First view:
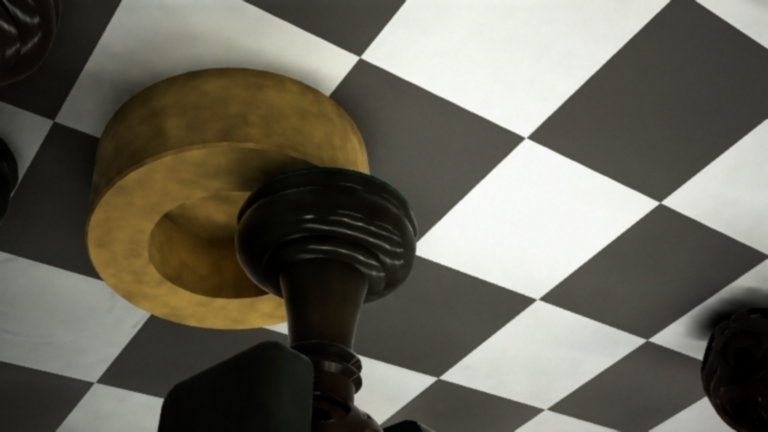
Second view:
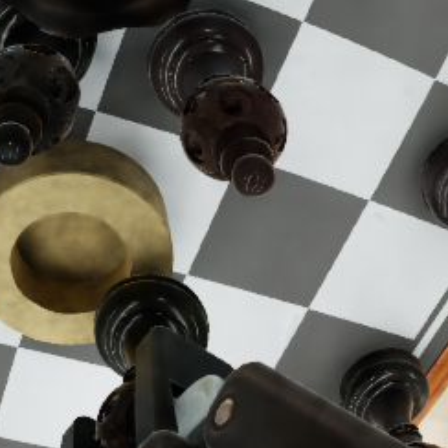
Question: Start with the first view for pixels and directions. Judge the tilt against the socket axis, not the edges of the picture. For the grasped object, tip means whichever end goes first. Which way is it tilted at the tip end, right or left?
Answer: right
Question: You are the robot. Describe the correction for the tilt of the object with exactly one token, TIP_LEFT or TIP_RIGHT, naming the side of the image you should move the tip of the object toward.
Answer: TIP_LEFT
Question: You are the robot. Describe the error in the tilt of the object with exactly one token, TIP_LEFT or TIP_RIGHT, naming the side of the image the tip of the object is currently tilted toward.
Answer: TIP_RIGHT
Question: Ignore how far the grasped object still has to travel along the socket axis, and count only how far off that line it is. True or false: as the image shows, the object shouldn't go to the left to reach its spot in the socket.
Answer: False
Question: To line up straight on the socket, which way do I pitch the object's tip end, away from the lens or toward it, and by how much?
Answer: Away from the lens, 4°
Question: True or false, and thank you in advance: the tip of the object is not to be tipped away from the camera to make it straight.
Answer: False
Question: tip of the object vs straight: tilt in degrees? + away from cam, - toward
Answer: -4°
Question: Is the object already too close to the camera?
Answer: Yes
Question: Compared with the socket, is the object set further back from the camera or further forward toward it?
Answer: Further forward
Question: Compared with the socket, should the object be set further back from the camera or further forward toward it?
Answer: Further back
